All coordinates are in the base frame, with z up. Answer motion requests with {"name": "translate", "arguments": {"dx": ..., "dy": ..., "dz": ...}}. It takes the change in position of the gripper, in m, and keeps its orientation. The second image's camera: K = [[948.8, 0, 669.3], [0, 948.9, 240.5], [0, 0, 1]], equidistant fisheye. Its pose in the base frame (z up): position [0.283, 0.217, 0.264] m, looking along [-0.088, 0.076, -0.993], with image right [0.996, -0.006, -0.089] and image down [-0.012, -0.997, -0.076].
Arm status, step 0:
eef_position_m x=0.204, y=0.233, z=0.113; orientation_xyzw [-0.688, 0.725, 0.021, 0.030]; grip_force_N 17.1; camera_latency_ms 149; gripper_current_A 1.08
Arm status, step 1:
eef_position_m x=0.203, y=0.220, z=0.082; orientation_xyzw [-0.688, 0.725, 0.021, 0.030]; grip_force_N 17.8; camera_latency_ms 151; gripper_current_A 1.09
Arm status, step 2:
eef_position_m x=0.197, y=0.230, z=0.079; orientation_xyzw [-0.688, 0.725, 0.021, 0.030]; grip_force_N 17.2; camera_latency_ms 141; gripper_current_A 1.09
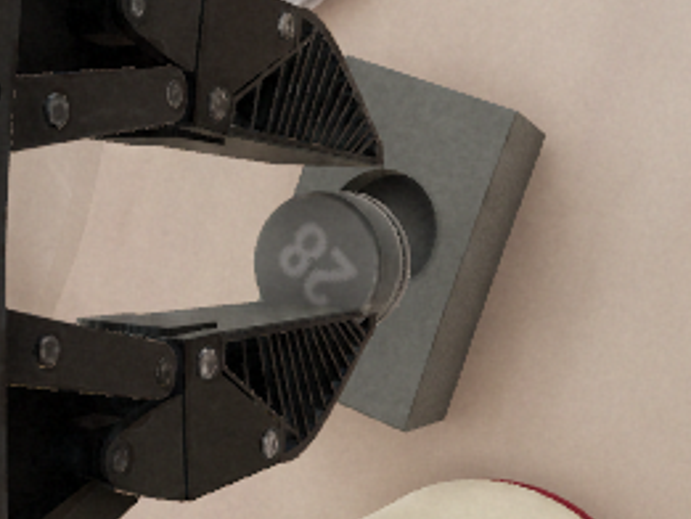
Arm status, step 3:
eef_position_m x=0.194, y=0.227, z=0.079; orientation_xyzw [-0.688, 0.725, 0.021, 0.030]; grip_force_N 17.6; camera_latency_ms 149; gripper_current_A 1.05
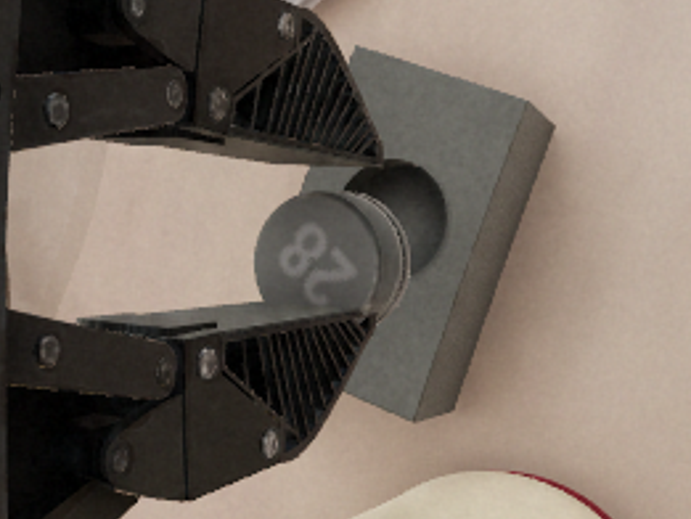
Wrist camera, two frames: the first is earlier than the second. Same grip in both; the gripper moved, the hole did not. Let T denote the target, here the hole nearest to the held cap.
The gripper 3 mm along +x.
{"name": "translate", "arguments": {"dx": 0.003, "dy": 0.000, "dz": 0.000}}

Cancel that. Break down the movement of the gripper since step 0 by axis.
x=-0.010, y=-0.006, z=-0.034
